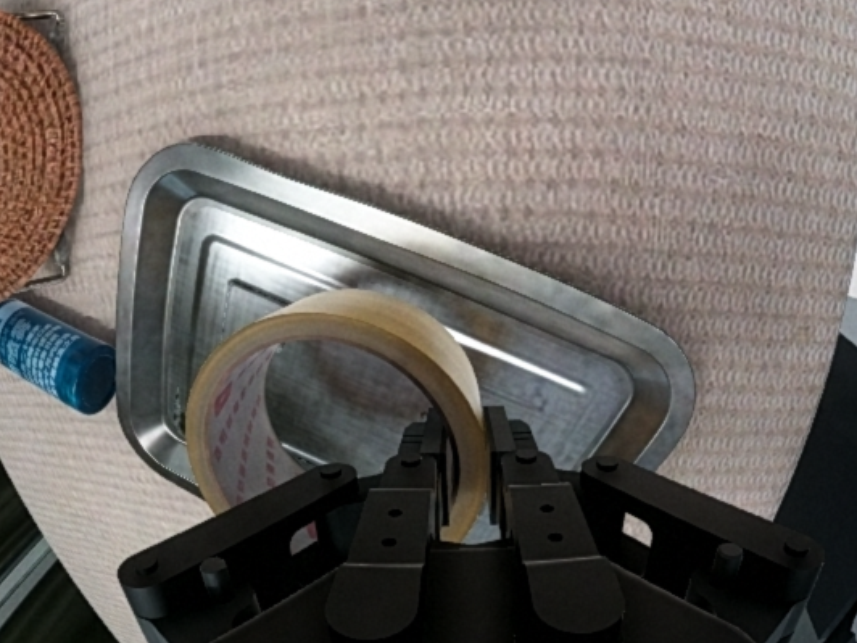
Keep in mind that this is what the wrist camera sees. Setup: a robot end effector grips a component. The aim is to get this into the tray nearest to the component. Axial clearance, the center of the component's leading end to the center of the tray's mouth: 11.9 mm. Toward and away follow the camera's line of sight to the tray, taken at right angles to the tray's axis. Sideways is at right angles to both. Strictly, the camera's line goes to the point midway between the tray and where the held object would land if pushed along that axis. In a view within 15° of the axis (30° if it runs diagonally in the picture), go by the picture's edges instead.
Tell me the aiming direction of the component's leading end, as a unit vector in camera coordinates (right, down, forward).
[0.01, -0.24, 0.97]
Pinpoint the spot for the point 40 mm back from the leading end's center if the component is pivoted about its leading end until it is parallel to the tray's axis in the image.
[322, 469]
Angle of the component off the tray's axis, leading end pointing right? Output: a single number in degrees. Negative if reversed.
0
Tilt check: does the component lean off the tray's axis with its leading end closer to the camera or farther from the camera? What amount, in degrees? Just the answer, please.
farther, 14 degrees
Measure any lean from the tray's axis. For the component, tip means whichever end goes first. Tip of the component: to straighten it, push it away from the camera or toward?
Toward
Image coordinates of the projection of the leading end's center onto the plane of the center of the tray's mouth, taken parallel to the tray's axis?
[366, 390]
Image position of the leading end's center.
[358, 405]
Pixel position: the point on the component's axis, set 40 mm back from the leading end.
[334, 449]
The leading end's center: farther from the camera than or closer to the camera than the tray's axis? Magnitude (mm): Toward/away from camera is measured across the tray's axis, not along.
closer, 22.5 mm
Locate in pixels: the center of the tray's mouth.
[345, 426]
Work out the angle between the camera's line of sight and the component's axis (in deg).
23 degrees
